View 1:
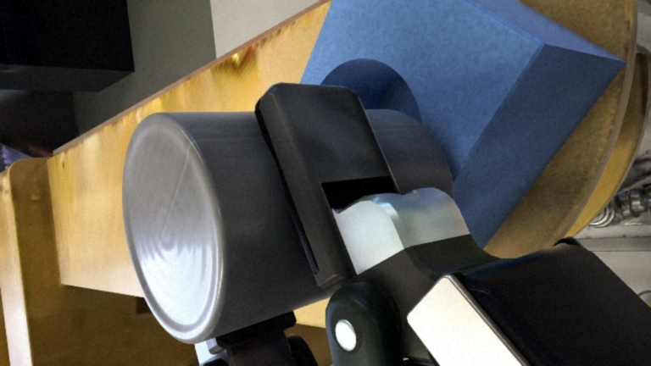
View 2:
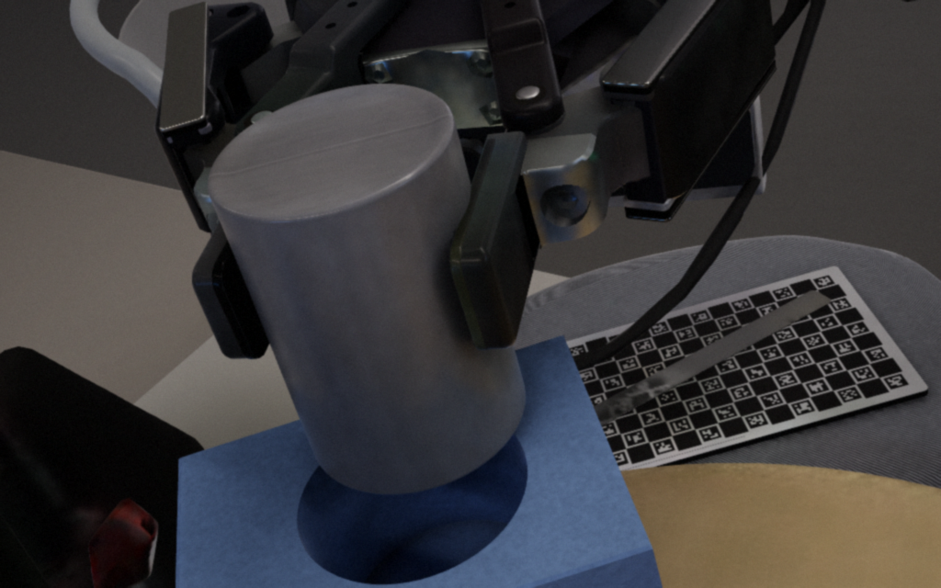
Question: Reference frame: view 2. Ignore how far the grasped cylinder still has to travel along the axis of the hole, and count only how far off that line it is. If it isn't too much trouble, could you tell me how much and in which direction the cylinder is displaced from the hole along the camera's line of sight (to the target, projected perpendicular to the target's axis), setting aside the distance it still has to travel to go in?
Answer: 17.0 mm away from the camera
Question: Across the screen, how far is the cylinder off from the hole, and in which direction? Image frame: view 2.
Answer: 6.3 mm to the right
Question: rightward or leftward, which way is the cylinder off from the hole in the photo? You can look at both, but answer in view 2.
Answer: rightward
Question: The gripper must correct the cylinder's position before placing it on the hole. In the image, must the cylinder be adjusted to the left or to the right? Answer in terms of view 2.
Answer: To the left
